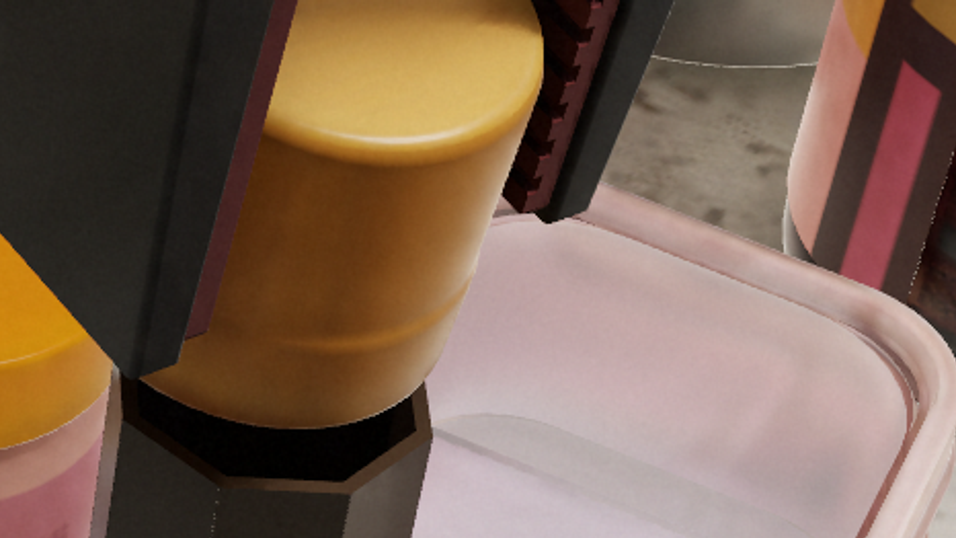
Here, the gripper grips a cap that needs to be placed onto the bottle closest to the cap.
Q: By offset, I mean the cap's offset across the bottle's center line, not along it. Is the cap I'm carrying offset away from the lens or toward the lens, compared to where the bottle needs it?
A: It's offset away from the lens.

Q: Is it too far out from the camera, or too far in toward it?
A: Too far out from the camera, 3 mm.

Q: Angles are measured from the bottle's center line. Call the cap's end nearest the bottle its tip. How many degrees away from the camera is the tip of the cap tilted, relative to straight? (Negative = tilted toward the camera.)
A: 4°

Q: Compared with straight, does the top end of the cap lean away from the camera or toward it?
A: toward

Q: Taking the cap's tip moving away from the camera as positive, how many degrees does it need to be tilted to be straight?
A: -4°

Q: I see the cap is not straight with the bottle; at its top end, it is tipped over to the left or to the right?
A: It is tipped to the right.

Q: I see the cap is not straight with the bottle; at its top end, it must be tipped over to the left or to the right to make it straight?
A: It must be tipped to the left.

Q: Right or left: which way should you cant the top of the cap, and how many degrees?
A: Left, 5 degrees

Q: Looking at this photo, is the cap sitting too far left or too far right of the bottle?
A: It's sitting too far left.

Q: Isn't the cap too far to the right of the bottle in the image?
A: No

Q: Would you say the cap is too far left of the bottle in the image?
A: Yes
